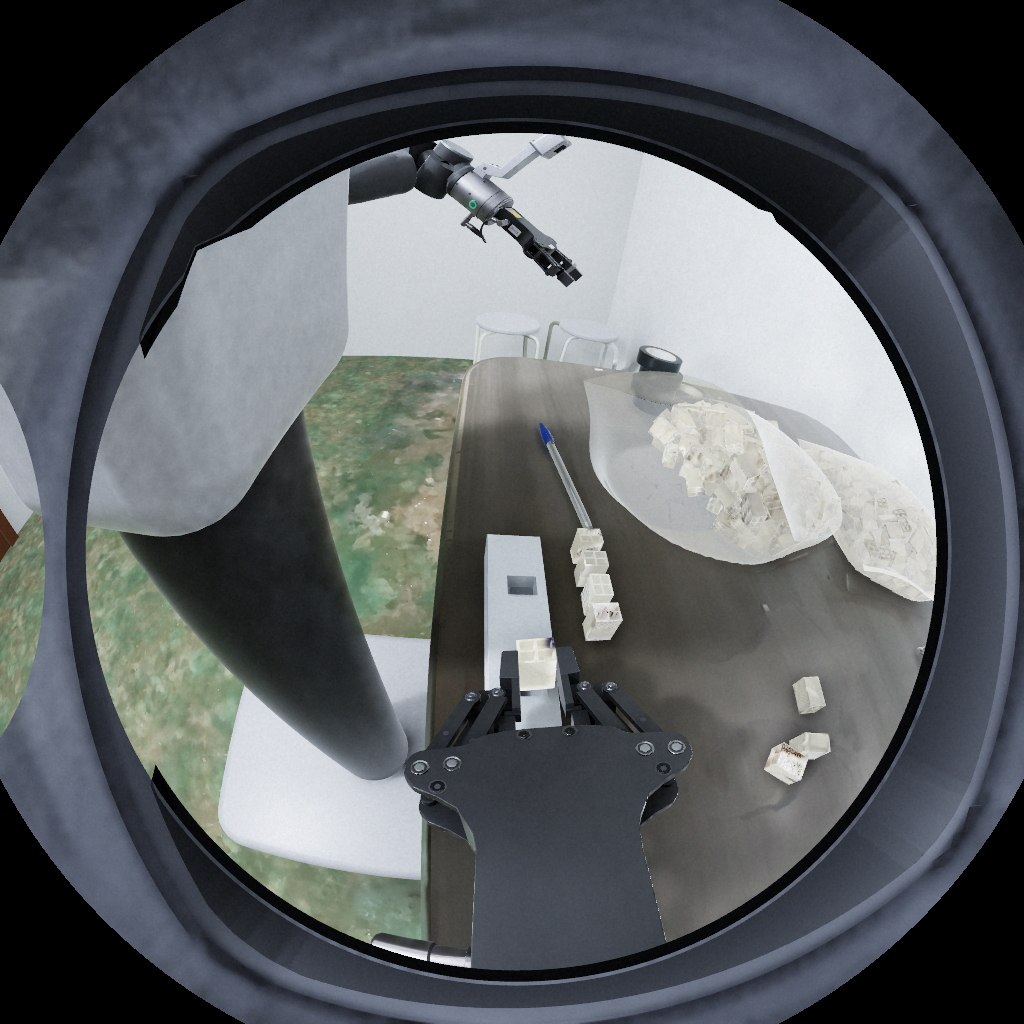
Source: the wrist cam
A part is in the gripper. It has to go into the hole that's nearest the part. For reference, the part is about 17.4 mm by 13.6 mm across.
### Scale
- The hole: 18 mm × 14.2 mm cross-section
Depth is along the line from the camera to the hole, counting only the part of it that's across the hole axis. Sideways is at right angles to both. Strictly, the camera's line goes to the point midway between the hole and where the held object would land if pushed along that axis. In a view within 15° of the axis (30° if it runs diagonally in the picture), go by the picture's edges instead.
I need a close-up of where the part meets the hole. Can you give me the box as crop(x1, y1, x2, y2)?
crop(480, 620, 580, 720)
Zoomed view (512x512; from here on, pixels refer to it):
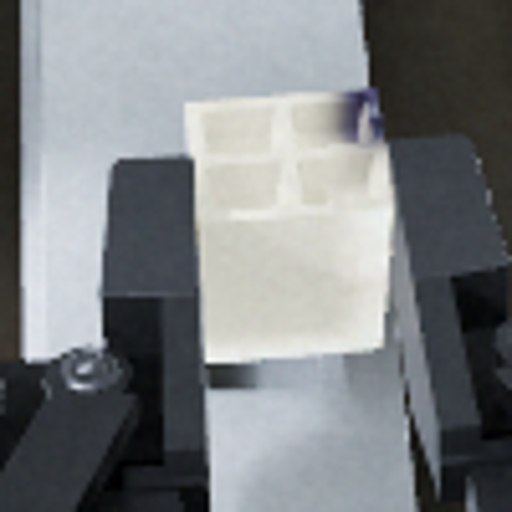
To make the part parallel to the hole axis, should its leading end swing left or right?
Left
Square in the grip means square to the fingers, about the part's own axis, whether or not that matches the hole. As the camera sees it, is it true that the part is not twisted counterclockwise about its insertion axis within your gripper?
No
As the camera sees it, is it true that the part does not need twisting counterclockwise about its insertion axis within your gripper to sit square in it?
Yes
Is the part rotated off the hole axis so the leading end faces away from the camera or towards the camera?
Towards
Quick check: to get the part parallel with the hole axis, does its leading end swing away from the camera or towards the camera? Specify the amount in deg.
Away, 6 degrees
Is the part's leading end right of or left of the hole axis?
Right
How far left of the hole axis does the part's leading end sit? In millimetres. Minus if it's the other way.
-1.6
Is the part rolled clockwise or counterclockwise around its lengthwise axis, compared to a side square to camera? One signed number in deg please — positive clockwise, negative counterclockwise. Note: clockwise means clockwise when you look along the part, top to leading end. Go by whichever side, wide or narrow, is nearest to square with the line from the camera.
-8
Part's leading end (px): (283, 298)
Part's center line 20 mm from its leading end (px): (288, 180)
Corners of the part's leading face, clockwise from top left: (188, 249), (362, 235), (381, 348), (200, 364)
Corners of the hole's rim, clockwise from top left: (161, 263), (334, 263), (346, 389), (167, 391)
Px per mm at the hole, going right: 9.9
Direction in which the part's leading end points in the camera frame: [0.02, 0.84, 0.55]
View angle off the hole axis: 24 degrees
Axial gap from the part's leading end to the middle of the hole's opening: 8.5 mm
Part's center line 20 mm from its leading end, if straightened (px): (321, 213)
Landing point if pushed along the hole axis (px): (269, 330)
